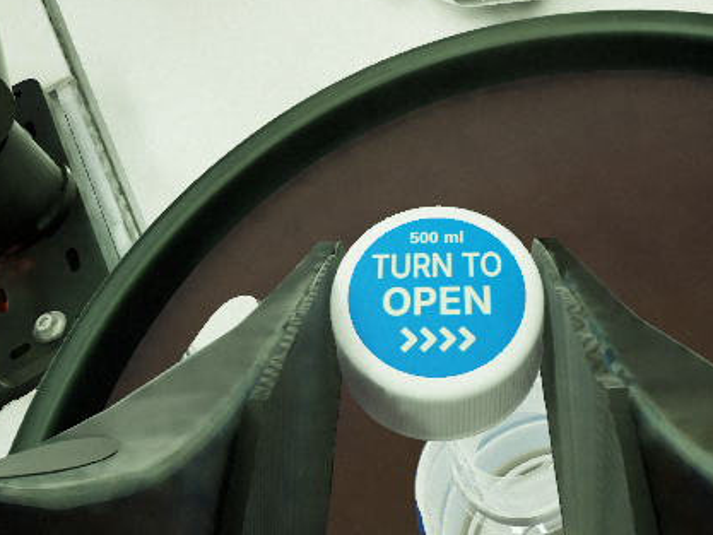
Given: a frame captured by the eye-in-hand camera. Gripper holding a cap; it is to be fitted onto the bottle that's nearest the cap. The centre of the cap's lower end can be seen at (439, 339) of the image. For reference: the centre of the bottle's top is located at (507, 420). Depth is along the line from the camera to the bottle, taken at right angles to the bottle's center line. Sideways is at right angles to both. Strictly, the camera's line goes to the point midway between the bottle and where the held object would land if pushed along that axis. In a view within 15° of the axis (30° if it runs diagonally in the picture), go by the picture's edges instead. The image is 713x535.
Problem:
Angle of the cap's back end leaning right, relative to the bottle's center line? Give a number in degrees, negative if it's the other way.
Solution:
+10

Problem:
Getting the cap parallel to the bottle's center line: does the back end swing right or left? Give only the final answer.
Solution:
left

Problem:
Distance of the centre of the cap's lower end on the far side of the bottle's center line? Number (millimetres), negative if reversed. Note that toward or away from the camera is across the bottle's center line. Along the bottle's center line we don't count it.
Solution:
-4

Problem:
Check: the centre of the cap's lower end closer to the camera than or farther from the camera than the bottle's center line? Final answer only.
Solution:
closer

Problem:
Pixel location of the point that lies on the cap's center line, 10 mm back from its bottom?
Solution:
(437, 309)

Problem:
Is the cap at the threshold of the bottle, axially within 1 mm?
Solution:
no

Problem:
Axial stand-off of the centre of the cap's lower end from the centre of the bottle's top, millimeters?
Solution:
51 mm

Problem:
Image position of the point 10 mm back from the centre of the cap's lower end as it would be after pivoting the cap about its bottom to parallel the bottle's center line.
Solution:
(424, 310)

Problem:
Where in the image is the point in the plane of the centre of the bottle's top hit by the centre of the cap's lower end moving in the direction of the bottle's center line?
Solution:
(495, 450)

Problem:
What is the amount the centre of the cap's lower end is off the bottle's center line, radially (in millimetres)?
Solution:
6

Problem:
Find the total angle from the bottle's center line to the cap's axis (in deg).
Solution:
11
